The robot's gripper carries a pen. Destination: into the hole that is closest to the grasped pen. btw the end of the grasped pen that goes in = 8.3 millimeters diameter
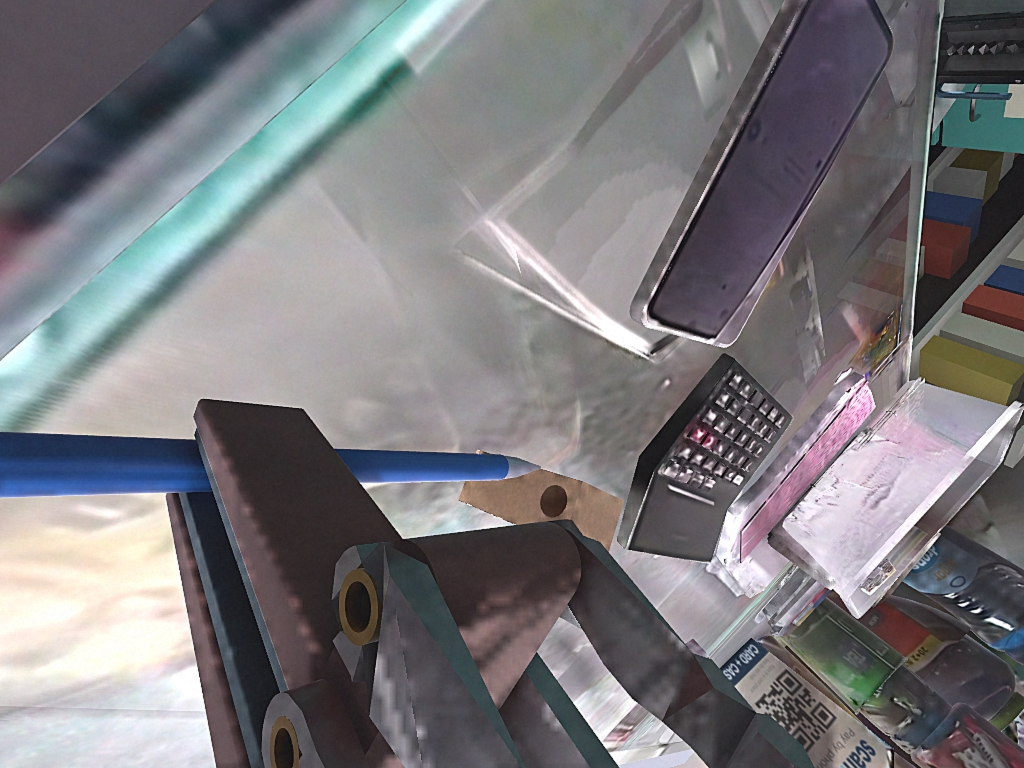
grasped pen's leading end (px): (539, 467)
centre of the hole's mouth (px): (553, 501)
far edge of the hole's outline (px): (541, 495)
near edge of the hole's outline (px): (565, 506)
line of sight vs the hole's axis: 36.4°
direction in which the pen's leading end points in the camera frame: [0.65, 0.13, 0.75]
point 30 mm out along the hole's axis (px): (505, 482)
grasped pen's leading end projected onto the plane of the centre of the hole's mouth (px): (570, 481)

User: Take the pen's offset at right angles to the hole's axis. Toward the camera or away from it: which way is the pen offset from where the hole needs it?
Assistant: Toward

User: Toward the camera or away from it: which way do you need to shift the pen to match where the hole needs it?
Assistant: Away

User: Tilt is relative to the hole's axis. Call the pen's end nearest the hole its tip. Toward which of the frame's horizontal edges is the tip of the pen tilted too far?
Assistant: Toward the top edge

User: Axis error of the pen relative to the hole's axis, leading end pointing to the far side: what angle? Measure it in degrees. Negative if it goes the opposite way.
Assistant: 3.9

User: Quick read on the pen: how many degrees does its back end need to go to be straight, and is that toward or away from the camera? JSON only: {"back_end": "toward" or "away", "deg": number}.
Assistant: {"back_end": "away", "deg": 3.9}
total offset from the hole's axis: 10.5 mm
